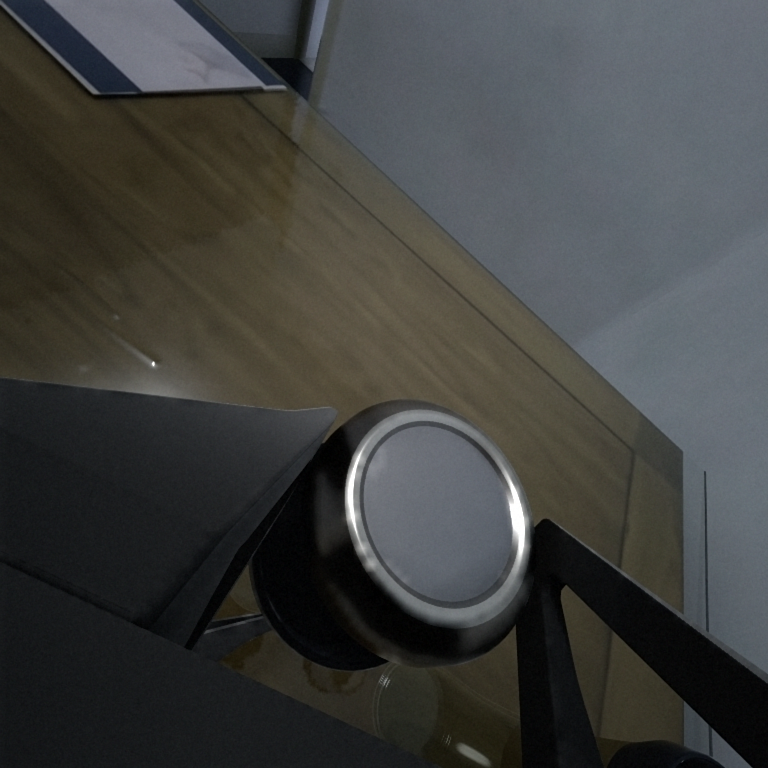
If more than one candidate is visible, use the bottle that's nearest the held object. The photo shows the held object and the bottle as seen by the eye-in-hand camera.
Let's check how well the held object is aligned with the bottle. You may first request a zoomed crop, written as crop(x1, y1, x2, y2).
crop(130, 290, 590, 750)
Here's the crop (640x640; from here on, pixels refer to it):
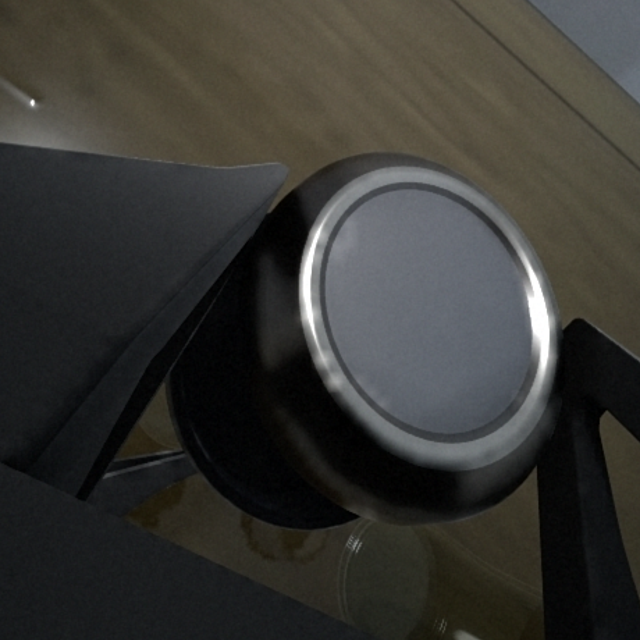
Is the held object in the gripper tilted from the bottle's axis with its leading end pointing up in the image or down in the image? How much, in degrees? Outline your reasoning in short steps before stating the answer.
Leading end at (403,311)
10 mm back along its center line: (429,298)
If it were straight, that would be at (431,302)
The difference has a component of 4.2 px up in the image
At about 6.06 px/mm, that's 4.2 / 6.06 = 0.7 mm
Its back end leans asin(0.7 / 10) = 4° that way, so its leading end points down in the image
Answer: Down, 4°
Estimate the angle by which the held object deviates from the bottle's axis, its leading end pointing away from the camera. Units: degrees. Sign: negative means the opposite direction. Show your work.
If it were straight, the held object would be seen about 31° from end-on
It's seen about 30° from end-on
Its back end leans 31 - 30 = 1° toward the camera, so its leading end points away from the camera
Answer: 1
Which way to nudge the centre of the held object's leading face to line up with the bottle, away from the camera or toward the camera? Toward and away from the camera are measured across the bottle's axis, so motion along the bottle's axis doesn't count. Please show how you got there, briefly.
Leading end at (403,311), bottle at (325,343)
Gap along the axis ≈ 13.9 mm
Pushed straight on, it lands at (372,321)
Its miss has a component of 50.9 px away from the camera
Scale that way ≈ 4.36 px/mm
Offset = 50.9 / 4.36 = 11.7 mm
Answer: Toward
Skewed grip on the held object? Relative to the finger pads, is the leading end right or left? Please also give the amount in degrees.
0°
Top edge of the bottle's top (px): (293,204)
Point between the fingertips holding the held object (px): (417,267)
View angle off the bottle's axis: 22°
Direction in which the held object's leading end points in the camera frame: [-0.37, 0.52, 0.77]
